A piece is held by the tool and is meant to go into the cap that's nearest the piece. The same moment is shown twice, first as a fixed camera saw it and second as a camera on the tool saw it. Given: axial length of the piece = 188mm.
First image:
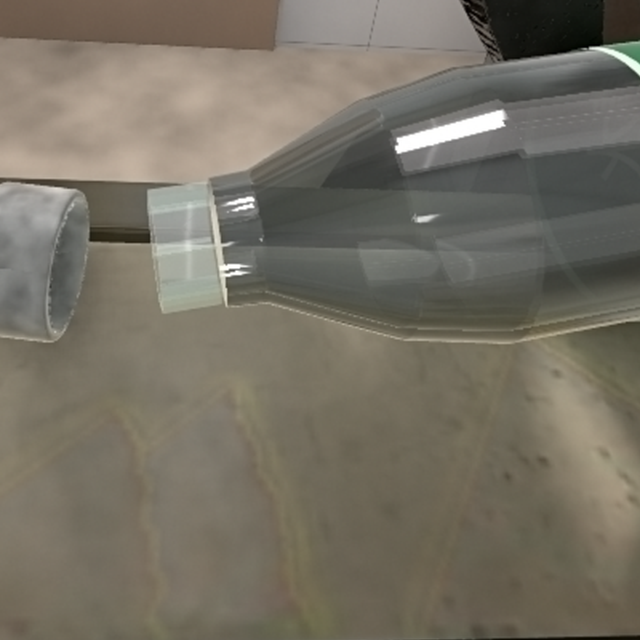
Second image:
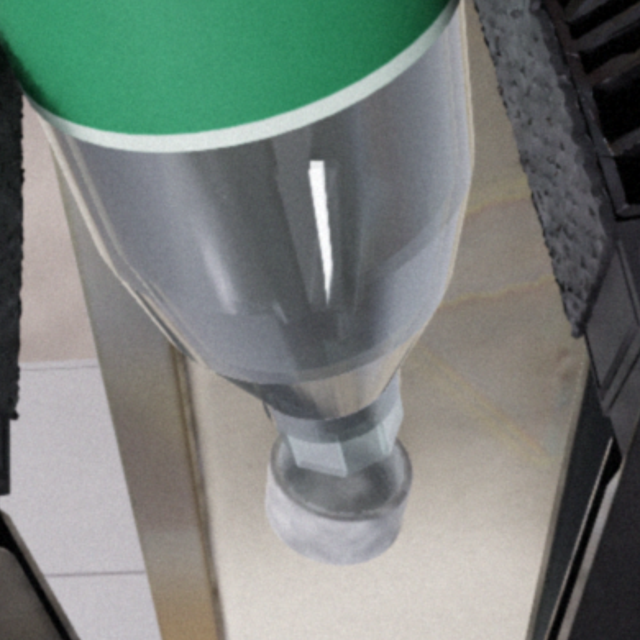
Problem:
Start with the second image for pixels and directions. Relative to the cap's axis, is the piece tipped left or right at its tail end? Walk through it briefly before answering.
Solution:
Leading end at (339, 423)
50 mm back along its center line: (292, 238)
If it were straight, that would be at (373, 211)
The difference has a component of 74.8 px left
At about 6.48 px/mm, that's 74.8 / 6.48 = 11.5 mm
Its tail end leans asin(11.5 / 50) = 13° that way, so its leading end points right
=> left

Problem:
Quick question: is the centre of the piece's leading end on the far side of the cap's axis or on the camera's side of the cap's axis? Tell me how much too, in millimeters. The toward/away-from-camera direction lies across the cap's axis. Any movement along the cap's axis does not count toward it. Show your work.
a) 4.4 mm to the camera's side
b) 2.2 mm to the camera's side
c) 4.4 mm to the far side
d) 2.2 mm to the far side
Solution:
The second image: leading end at (339, 423), cap at (341, 462)
The first image: leading end at (155, 251), cap at (69, 264)
Let g be the gap along the axis, d the offset away from the second image's camera, and s the offset to the right in the second image
s ≈ -1.5 mm
In the second image it looks 7.1 mm out along the axis: 0.64 g + 0.77 d = 7.1
In the first image it looks 15.5 mm out along the axis: 0.97 g + 0.16 d - 0.18 s = 15.5
Solving: g = 16.4 mm, d = -4.4 mm
=> a

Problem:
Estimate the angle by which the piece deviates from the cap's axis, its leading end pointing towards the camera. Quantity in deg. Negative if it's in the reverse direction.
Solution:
-9
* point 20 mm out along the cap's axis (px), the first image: (171, 276)
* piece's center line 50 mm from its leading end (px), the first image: (401, 212)
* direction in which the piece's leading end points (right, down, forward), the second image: [0.25, 0.68, 0.69]
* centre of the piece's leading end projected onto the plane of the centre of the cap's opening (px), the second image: (330, 477)
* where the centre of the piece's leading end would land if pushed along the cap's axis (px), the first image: (71, 241)
